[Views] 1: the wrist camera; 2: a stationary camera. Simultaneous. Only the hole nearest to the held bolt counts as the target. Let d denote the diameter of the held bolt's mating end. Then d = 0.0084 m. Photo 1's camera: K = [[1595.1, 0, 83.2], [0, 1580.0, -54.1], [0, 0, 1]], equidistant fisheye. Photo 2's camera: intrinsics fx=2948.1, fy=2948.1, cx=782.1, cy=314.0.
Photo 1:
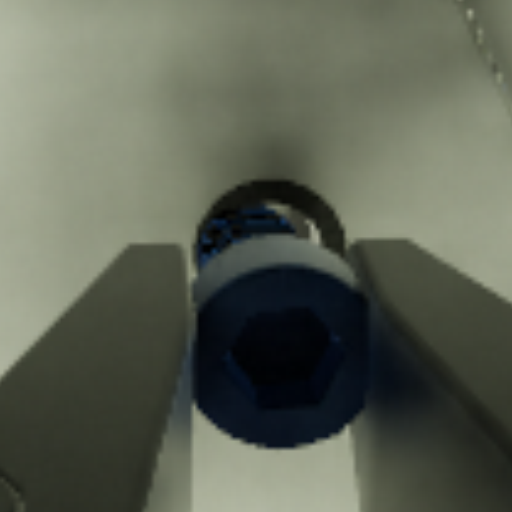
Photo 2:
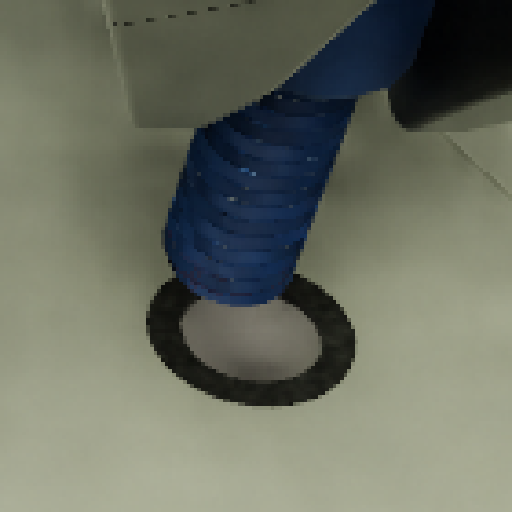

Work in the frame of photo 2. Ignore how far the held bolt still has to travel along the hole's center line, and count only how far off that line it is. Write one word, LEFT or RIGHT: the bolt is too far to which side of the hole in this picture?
LEFT

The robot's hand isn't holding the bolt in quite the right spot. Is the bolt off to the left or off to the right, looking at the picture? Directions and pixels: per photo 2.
It's off to the left.

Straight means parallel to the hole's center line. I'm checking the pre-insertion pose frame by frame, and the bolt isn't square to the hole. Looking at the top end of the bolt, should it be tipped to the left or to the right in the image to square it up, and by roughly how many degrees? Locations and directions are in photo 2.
To the left, about 4°

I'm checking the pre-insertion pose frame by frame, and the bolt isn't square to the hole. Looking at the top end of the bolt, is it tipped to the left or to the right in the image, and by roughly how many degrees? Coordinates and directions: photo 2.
To the right, about 4°

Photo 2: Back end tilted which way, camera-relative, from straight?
Toward the camera.
